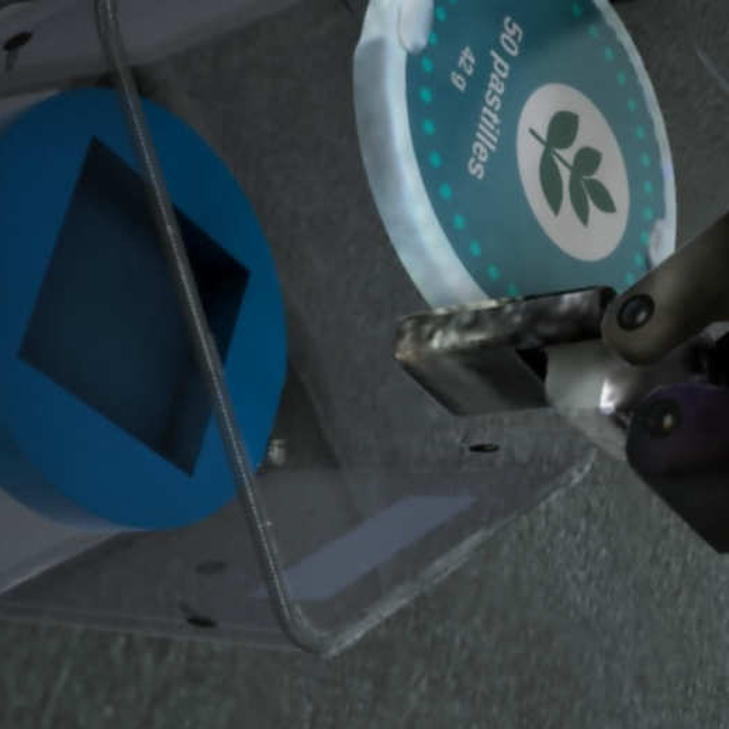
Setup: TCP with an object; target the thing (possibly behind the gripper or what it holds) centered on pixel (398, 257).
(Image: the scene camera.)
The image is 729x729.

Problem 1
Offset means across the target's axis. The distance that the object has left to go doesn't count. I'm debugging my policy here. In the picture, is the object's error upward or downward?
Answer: Upward
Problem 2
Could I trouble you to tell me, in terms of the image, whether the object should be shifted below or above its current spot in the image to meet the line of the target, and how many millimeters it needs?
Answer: Below, 12.4 mm
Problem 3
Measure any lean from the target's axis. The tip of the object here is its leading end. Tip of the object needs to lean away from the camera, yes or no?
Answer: No
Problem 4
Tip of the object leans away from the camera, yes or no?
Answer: Yes
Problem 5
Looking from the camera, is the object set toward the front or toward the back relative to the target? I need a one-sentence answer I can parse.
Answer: It is set toward the back.
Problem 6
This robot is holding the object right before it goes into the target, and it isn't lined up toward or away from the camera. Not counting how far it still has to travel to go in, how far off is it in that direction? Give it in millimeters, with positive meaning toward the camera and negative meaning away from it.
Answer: -24.2 mm
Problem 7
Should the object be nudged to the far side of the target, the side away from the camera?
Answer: No
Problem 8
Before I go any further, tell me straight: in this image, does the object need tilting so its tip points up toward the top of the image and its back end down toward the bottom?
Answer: Yes
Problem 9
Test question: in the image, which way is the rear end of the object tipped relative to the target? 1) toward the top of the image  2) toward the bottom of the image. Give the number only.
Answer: 1
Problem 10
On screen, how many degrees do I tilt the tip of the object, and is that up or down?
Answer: 5°, up
